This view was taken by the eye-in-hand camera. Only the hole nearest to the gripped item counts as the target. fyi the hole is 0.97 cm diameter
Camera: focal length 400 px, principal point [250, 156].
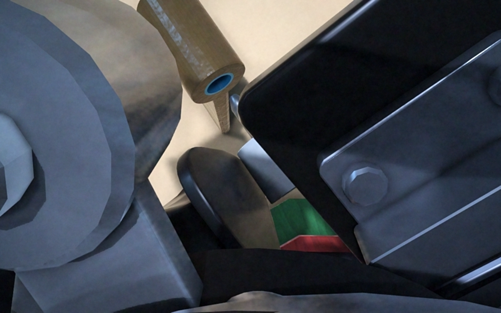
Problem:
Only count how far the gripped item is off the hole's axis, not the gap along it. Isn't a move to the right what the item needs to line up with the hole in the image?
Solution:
No
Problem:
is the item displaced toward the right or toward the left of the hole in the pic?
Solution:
toward the right
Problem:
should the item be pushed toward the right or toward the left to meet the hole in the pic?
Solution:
toward the left
